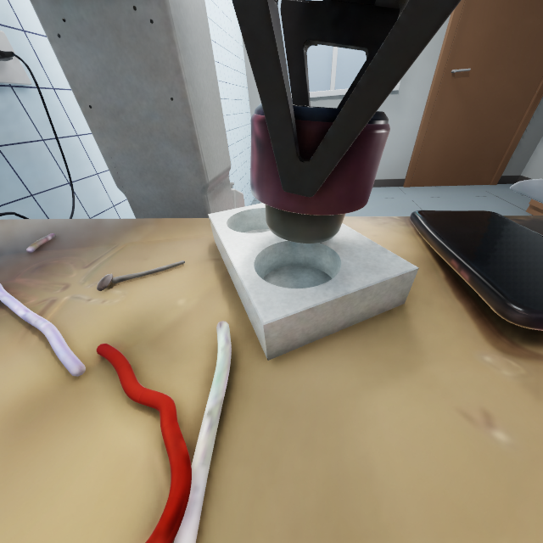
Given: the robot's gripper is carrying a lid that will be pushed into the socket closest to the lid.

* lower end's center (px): [301, 227]
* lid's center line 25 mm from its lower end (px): [307, 189]
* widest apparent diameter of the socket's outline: 87 px
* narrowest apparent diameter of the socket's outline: 49 px
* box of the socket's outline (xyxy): [254, 239, 341, 288]
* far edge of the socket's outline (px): [297, 239]
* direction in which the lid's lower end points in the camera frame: [-0.06, 0.79, 0.61]
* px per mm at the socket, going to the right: 1.6
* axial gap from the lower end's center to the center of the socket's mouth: 14 mm
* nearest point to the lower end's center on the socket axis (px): [296, 241]

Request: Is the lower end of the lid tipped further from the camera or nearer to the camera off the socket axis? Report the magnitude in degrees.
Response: further, 1°

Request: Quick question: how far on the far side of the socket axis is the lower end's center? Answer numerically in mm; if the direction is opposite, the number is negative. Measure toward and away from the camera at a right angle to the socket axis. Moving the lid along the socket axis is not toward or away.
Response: 19

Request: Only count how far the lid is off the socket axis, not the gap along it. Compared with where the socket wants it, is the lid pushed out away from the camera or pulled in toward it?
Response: Pushed out

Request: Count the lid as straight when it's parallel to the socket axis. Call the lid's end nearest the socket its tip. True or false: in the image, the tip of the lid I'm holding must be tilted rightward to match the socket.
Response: True

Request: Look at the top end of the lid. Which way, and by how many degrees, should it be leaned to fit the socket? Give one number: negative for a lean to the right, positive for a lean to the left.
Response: +7°
